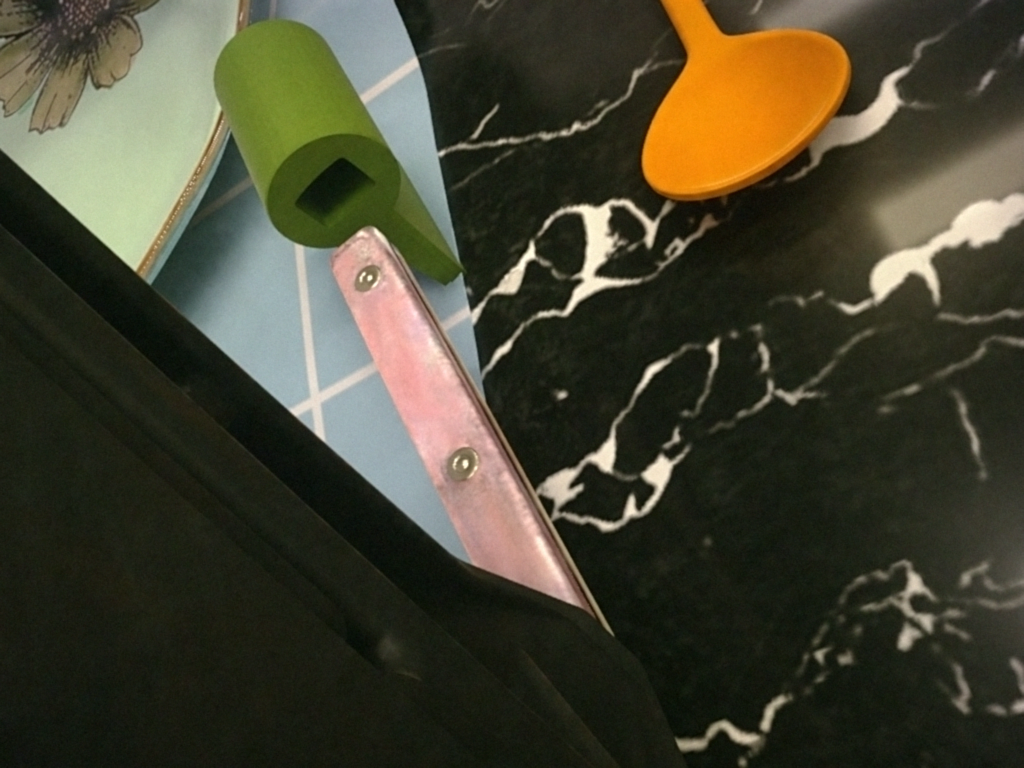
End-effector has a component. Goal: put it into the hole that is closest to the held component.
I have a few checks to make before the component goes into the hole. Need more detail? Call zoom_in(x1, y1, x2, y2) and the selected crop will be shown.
zoom_in(170, 140, 480, 450)
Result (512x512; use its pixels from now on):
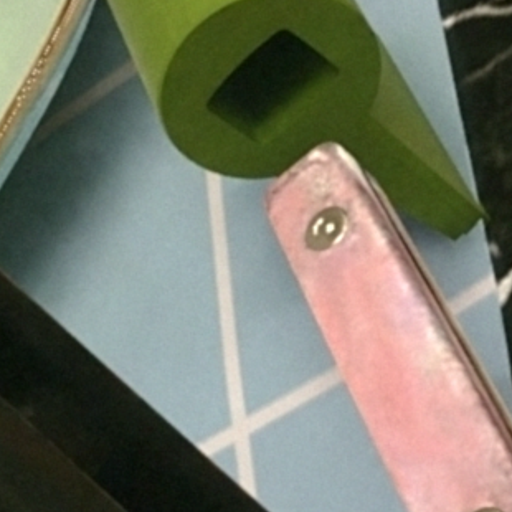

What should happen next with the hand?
Turn the component 6° anticlockwise, as seen from its back end. Then push it straight in.

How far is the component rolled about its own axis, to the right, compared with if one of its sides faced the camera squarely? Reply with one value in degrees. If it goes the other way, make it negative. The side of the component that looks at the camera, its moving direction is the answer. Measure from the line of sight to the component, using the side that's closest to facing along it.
-16
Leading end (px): (314, 181)
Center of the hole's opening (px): (273, 88)
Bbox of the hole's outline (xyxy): [198, 23, 345, 150]
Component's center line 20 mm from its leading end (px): (372, 293)
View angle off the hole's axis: 39°
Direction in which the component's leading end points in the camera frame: [-0.40, -0.68, 0.61]
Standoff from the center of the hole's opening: 18.2 mm
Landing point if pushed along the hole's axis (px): (267, 89)
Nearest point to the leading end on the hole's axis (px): (320, 180)
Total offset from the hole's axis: 0.7 mm
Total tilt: 1°
